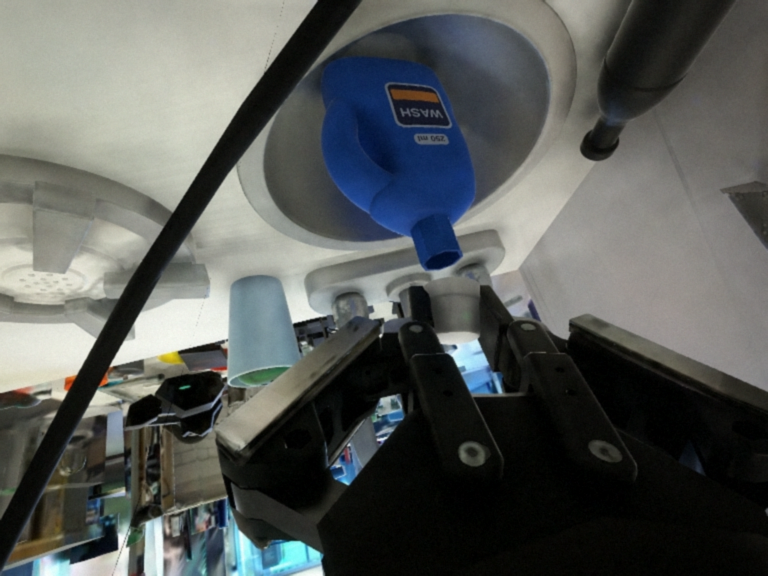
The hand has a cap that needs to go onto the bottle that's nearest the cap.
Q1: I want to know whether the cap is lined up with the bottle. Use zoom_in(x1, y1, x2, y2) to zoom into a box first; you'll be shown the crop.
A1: zoom_in(370, 230, 510, 370)
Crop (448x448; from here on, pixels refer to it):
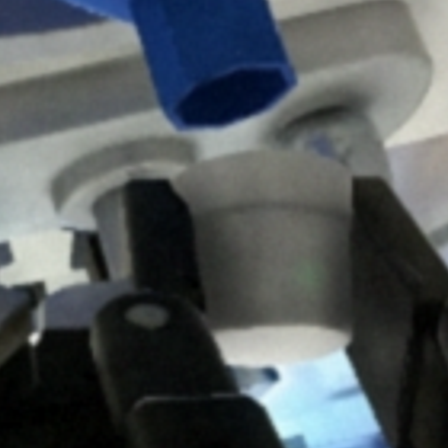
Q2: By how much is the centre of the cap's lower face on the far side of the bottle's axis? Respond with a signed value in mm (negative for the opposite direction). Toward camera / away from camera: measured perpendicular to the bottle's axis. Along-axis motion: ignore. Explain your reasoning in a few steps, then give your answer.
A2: Leading end at (257, 186), bottle at (231, 98)
Gap along the axis ≈ 14.2 mm
Pushed straight on, it lands at (226, 98)
Its miss has a component of 1.3 px to the near side
Scale that way ≈ 2.86 px/mm
Offset = 1.3 / 2.86 = 0.5 mm
Final answer: -0.5
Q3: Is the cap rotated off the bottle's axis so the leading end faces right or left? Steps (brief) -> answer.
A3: Leading end at (257, 186)
20 mm back along its center line: (268, 326)
If it were straight, that would be at (304, 321)
The difference has a component of 35.9 px left
At about 7.66 px/mm, that's 35.9 / 7.66 = 4.7 mm
Its tail end leans asin(4.7 / 20) = 14° that way, so its leading end points right
Final answer: right
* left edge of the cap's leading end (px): (167, 196)
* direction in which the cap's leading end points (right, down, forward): [0.00, -0.92, 0.39]
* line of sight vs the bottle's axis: 66°
